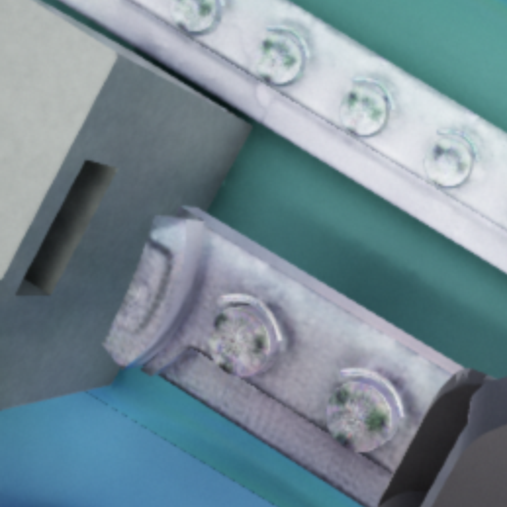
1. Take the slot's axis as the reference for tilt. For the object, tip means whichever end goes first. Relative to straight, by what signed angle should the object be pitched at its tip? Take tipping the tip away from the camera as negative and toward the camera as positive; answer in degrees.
+7.4°
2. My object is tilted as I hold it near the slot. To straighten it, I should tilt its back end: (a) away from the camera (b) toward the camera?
a
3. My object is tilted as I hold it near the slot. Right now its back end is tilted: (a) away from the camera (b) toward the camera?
b
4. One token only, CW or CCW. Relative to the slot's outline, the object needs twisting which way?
CW
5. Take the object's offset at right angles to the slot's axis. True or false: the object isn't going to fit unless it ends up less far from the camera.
False
